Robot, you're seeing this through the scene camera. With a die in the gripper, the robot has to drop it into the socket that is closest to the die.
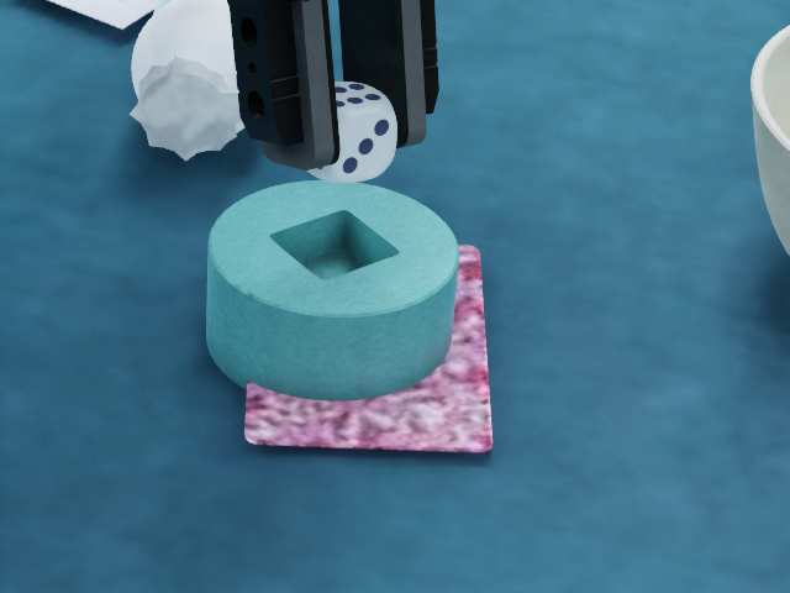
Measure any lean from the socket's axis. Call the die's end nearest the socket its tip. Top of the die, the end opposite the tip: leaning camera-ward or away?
Away
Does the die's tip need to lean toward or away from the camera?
It needs to lean away from the camera.
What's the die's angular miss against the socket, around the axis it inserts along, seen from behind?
3 degrees clockwise
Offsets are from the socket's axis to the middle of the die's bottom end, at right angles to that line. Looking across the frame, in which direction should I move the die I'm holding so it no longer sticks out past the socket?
To the left.
